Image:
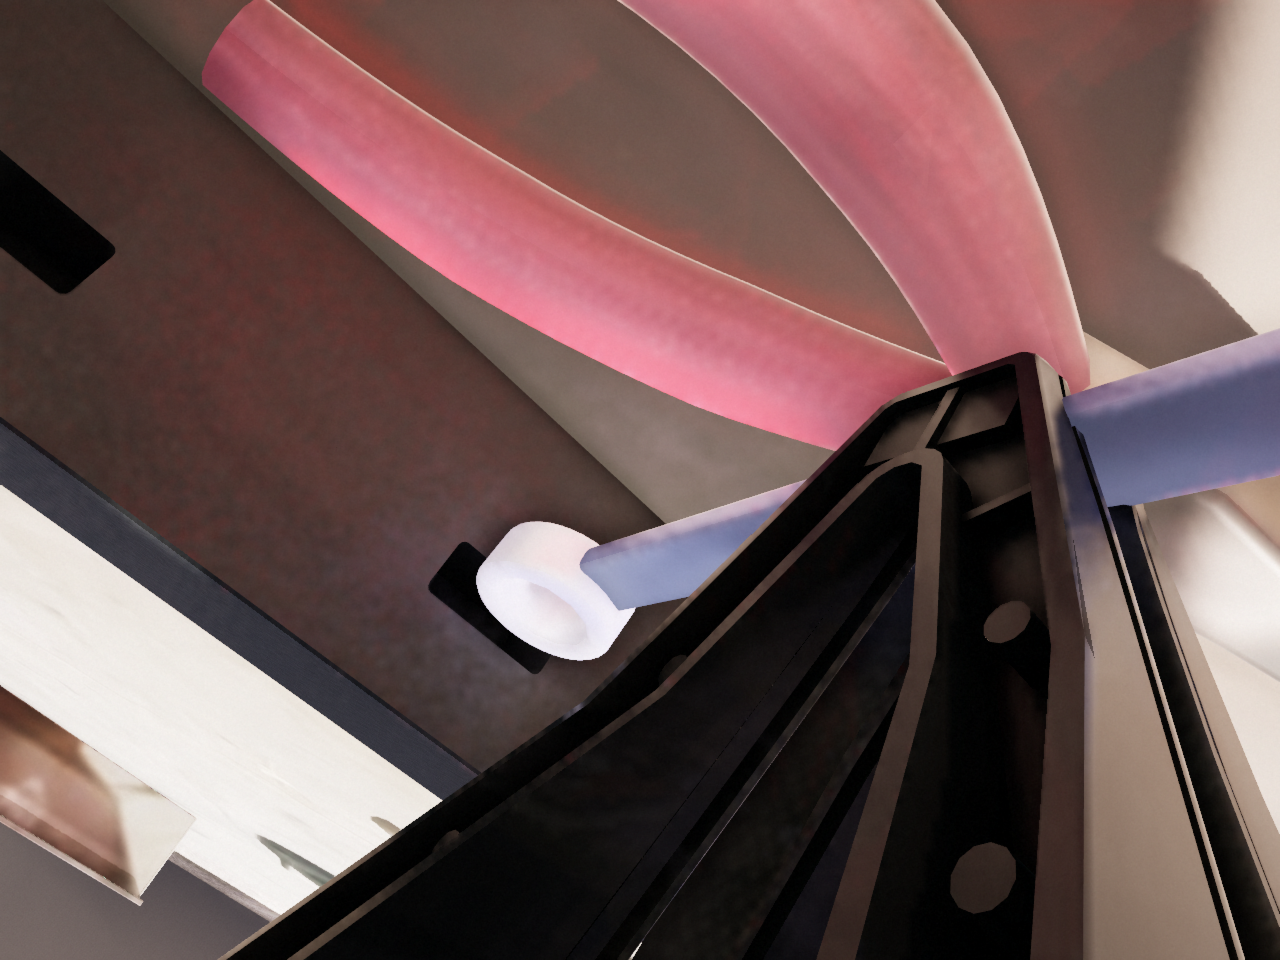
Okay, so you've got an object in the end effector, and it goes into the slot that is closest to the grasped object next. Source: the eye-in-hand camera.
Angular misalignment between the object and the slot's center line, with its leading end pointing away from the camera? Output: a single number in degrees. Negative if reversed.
-4
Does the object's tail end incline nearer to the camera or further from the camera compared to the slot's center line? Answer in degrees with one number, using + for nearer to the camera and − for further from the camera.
-4
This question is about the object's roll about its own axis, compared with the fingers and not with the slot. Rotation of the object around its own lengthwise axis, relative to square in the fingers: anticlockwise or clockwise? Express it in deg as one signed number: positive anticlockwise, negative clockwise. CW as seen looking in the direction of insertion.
-1
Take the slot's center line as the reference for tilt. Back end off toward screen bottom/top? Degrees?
Toward screen top, 4°
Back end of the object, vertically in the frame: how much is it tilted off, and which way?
4°, up
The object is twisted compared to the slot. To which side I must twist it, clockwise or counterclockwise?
Counterclockwise
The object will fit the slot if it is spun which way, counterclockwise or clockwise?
counterclockwise
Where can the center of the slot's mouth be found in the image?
(500, 608)
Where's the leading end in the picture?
(515, 604)
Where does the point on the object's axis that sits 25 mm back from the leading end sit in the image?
(644, 570)
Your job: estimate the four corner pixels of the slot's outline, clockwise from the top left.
(461, 536), (569, 627), (538, 678), (425, 588)
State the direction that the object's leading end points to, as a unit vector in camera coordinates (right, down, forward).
[-0.62, 0.23, 0.75]
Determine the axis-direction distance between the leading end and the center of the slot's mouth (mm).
3.8
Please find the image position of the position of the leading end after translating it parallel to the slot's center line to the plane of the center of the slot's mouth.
(500, 606)
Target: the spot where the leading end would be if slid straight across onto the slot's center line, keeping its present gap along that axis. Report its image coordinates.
(515, 606)
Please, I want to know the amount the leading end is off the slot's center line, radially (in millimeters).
0.3
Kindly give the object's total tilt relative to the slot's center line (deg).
6
